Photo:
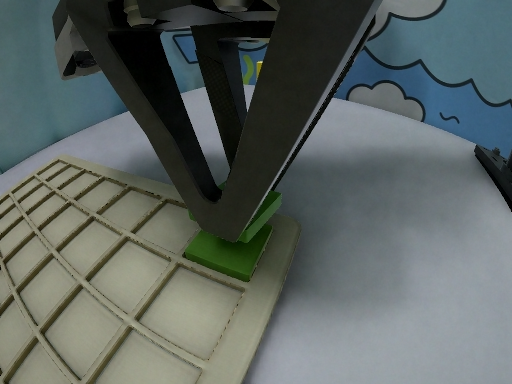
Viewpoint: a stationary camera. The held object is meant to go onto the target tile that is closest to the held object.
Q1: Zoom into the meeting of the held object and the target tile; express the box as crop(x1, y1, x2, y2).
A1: crop(130, 160, 310, 340)
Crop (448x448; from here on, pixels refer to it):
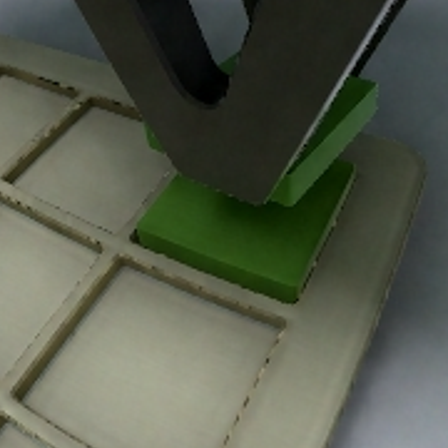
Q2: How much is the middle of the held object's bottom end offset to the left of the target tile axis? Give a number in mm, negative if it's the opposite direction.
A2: -2.8
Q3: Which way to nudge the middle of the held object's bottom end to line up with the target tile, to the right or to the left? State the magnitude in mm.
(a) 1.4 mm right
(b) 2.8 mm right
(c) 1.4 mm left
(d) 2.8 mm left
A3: d
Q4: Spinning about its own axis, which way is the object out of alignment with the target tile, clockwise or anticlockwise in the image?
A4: It's out clockwise.
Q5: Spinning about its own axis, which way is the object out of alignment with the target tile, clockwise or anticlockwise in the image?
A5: It's out clockwise.
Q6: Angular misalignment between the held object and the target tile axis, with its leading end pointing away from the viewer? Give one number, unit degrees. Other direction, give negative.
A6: -5
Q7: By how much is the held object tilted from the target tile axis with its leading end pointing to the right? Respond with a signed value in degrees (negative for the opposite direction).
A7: +2
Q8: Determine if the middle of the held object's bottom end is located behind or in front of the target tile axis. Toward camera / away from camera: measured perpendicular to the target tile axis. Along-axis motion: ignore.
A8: Behind
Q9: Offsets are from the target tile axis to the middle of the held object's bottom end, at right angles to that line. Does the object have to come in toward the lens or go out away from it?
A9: in
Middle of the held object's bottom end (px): (265, 129)
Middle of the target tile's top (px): (250, 194)
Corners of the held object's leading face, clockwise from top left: (147, 147), (246, 73), (377, 111), (291, 209)
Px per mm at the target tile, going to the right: 6.8
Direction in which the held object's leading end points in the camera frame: [0.02, 0.86, 0.50]
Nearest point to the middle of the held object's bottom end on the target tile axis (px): (247, 162)
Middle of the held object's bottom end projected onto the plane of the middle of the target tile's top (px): (266, 162)
